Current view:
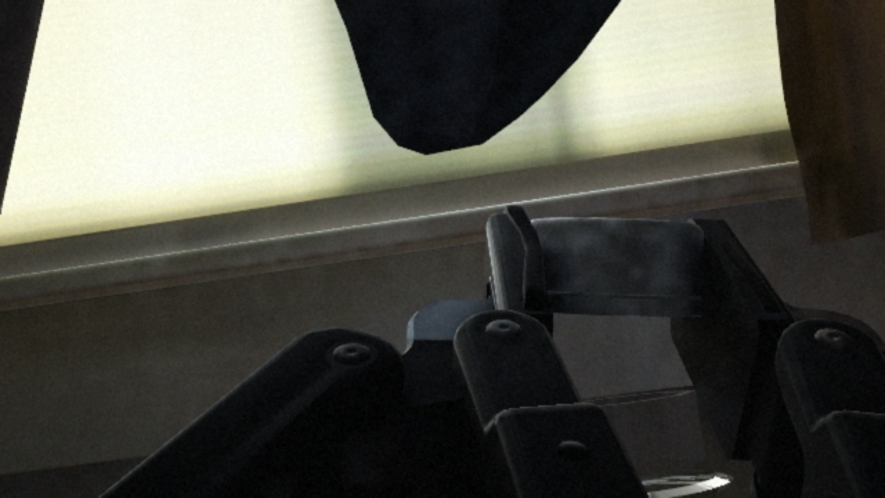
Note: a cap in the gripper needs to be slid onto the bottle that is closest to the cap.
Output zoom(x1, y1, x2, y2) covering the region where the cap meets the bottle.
zoom(510, 160, 780, 430)
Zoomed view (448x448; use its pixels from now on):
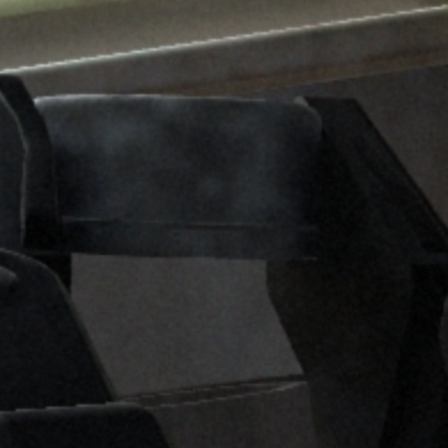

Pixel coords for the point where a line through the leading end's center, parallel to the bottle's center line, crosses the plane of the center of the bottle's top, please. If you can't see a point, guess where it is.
[184, 395]

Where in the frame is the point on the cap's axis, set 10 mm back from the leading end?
[167, 146]

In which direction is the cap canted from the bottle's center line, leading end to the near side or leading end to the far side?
far side

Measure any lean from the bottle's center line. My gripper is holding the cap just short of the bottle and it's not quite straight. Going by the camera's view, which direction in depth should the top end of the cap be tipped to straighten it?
Away from the camera

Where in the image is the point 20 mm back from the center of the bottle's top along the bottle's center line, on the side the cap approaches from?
[149, 183]

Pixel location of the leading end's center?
[164, 251]

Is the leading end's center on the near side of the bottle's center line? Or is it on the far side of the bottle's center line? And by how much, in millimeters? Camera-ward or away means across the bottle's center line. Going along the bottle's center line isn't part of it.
Can't tell exactly from this view: probably between 8.0 mm to the near side and 8.0 mm to the far side. A closer look or another angle would help.

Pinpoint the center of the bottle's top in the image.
[179, 397]

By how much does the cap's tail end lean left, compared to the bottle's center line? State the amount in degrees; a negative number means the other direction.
-10

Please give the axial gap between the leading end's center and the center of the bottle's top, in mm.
13.5
